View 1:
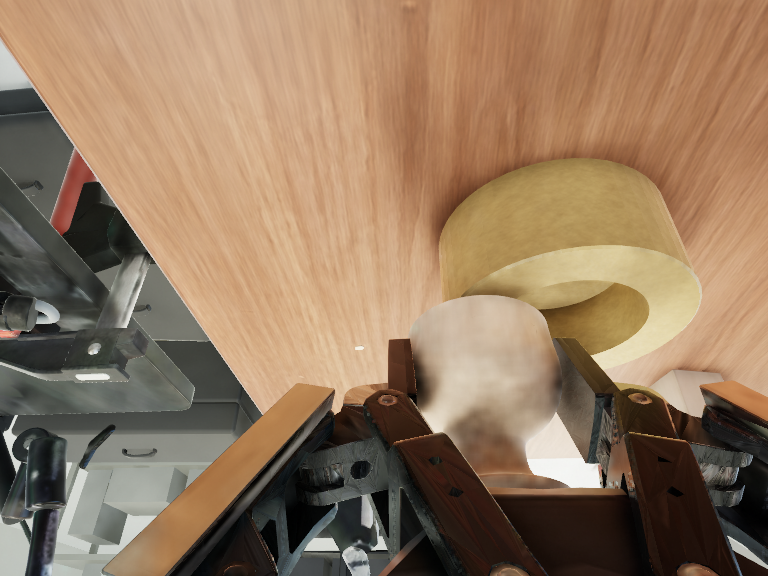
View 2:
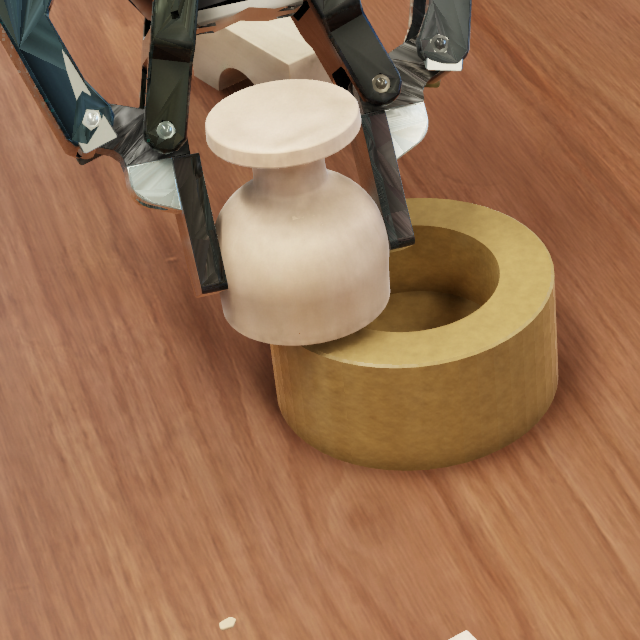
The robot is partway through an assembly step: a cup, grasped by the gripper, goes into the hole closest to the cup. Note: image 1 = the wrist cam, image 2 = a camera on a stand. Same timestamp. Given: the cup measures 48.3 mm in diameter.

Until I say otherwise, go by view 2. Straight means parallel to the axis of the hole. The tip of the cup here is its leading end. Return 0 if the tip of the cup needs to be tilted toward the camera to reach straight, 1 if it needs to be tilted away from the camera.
1
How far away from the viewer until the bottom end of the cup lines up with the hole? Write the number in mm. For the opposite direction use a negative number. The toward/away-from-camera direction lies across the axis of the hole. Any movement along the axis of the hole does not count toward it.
+9.1
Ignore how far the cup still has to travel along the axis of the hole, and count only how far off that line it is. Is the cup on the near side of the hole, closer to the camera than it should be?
Yes
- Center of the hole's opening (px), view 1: [566, 325]
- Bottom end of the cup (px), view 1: [476, 336]
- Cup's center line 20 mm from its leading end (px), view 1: [483, 390]
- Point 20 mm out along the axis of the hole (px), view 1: [579, 380]
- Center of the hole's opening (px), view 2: [408, 277]
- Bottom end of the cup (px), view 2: [306, 299]
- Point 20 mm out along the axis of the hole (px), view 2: [402, 217]
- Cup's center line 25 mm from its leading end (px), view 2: [296, 221]
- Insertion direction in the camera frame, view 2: [0.09, 0.80, 0.59]
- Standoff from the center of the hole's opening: 2.5 mm
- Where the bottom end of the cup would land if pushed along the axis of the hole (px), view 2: [307, 306]
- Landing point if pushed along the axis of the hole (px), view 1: [475, 330]
